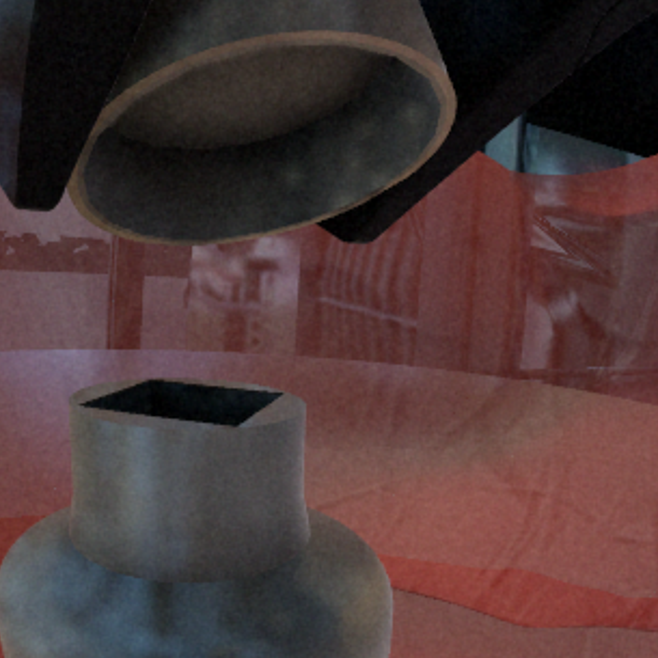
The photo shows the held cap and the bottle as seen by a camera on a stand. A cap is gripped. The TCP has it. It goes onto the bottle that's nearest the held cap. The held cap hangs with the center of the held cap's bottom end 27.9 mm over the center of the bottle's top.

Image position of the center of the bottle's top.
[187, 399]

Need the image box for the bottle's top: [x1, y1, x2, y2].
[67, 377, 305, 429]

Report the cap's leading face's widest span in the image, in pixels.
399 px

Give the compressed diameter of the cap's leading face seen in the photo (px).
196 px

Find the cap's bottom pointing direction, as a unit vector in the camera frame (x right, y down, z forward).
[0.29, 0.94, -0.19]

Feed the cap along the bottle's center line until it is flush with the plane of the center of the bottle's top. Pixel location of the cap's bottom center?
[252, 438]

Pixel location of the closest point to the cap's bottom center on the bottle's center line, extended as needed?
[197, 180]

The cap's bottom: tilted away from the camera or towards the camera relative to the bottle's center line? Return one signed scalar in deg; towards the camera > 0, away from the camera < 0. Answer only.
21

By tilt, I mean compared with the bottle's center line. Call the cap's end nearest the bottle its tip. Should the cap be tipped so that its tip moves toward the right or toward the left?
Its tip should move toward the left.

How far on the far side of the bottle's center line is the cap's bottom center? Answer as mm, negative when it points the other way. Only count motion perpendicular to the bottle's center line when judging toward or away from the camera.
-18.5

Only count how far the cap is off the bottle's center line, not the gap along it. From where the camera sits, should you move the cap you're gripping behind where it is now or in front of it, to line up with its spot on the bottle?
Behind

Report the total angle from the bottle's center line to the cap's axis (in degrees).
25°
